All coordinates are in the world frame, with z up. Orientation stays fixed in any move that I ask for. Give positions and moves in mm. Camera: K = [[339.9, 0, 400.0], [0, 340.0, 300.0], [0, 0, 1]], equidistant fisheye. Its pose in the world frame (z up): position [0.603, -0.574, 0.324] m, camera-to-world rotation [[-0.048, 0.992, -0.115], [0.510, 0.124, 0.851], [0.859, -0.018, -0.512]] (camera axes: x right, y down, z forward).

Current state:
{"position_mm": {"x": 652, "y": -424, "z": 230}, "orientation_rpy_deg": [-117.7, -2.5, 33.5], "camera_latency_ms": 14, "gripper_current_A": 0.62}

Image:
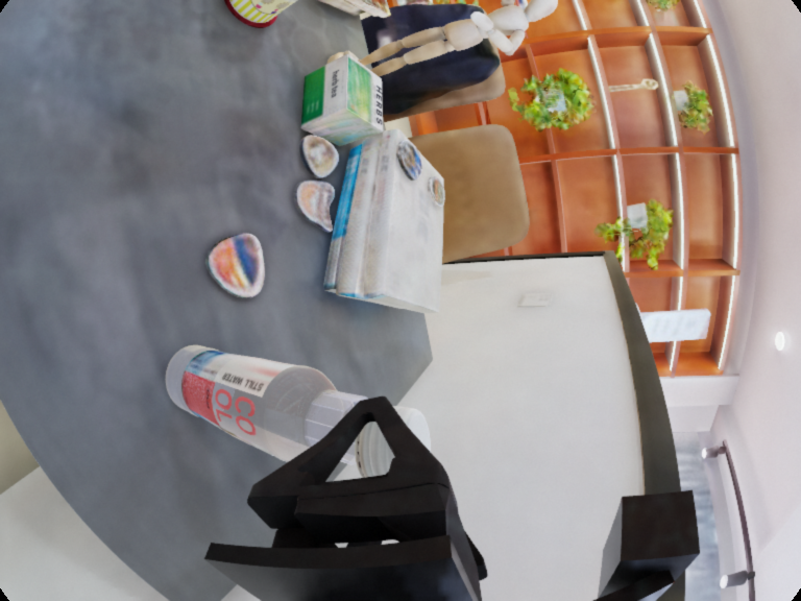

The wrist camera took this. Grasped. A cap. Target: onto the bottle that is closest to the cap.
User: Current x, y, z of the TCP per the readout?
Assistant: {"x": 652, "y": -424, "z": 230}
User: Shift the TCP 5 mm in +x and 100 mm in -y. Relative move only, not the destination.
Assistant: {"x": 5, "y": -100, "z": 0}
